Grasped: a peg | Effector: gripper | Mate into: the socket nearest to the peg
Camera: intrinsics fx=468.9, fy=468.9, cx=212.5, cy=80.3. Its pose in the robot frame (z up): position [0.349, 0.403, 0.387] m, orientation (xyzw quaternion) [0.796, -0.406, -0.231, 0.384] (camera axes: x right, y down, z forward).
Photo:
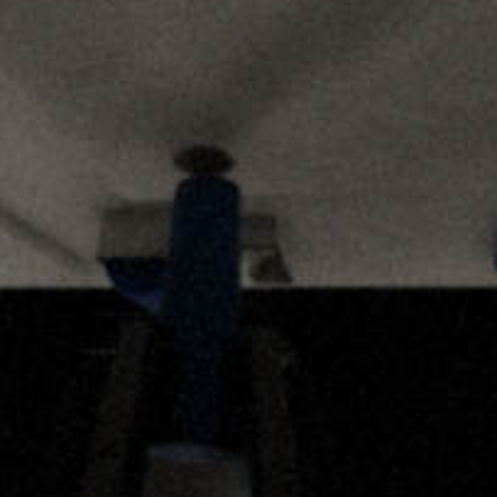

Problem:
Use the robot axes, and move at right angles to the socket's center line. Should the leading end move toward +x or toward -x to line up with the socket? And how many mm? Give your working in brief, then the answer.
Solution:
Move to the right ≈ -1.8 mm, along [0.53, -0.85, 0.00]
Move further from the camera ≈ 8.5 mm, along [-0.85, -0.53, 0.00]
x: -1.8 × 0.53 + 8.5 × -0.85 = -8.2 mm
Answer: 8.2 mm -x

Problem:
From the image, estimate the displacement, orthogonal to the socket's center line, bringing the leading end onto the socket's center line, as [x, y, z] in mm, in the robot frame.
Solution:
[-8.1, -3.0, 0.0]

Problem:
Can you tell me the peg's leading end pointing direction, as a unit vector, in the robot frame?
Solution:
[-0.16, -0.10, -0.98]

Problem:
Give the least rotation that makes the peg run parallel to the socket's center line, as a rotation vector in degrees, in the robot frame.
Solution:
[6, -9, 0]

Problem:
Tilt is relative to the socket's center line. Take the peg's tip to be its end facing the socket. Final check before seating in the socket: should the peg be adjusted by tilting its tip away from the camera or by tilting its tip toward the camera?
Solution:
It should be adjusted by tilting its tip 11° toward the camera.

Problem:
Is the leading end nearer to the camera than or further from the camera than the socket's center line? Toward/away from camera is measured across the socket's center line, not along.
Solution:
nearer

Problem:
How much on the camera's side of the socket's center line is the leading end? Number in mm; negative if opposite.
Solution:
+8.5

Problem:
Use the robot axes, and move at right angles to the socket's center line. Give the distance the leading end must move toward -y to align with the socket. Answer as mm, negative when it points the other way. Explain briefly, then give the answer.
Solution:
Move to the right ≈ -1.8 mm, along [0.53, -0.85, 0.00]
Move further from the camera ≈ 8.5 mm, along [-0.85, -0.53, 0.00]
y: -1.8 × -0.85 + 8.5 × -0.53 = -3.0 mm
Answer: +3.0

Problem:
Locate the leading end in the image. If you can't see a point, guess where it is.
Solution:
(208, 192)

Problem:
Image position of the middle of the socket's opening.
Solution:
(203, 162)

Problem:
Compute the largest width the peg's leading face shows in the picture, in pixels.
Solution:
67

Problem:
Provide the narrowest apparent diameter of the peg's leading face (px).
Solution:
39

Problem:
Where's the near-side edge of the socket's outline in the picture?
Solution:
(204, 147)

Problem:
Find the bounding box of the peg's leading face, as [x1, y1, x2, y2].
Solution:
[174, 172, 241, 210]

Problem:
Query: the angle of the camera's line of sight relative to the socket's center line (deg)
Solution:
63

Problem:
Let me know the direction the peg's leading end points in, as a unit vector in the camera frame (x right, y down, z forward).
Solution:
[0.04, -0.67, 0.74]

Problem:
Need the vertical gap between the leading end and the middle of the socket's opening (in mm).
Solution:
12.2

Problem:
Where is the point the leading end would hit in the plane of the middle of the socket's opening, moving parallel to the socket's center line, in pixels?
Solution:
(210, 147)
